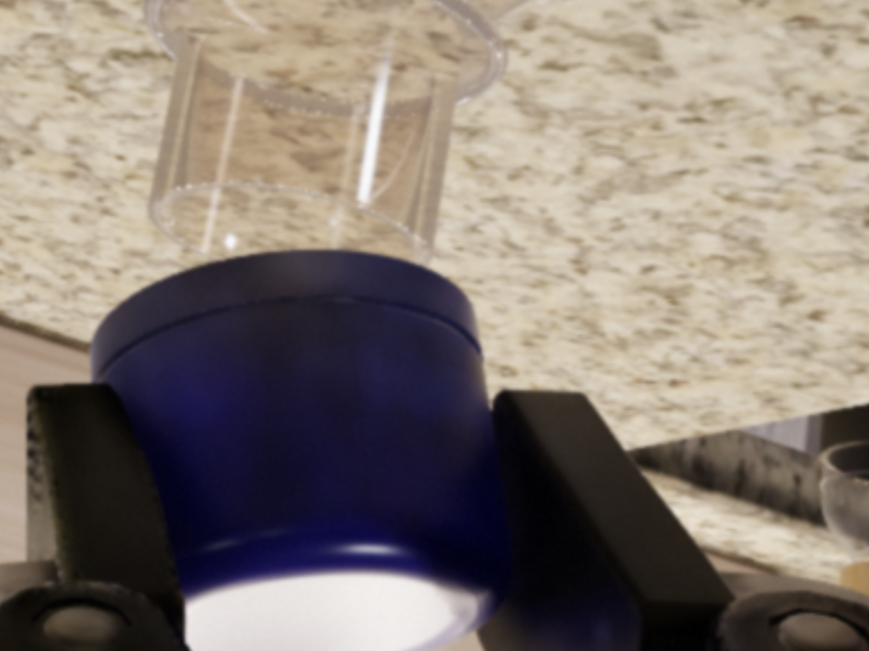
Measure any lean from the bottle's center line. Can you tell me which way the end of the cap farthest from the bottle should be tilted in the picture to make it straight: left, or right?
Left
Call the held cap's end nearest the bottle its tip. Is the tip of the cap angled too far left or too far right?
Too far left
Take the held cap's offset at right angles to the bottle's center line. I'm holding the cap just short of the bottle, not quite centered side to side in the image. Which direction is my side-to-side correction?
Leftward.
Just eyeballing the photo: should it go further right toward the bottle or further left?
It should go further left.
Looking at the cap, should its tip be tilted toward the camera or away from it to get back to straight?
toward
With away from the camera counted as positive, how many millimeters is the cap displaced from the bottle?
-14.2 mm
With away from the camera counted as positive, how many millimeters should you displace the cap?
14.2 mm
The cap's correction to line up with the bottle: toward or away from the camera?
Away
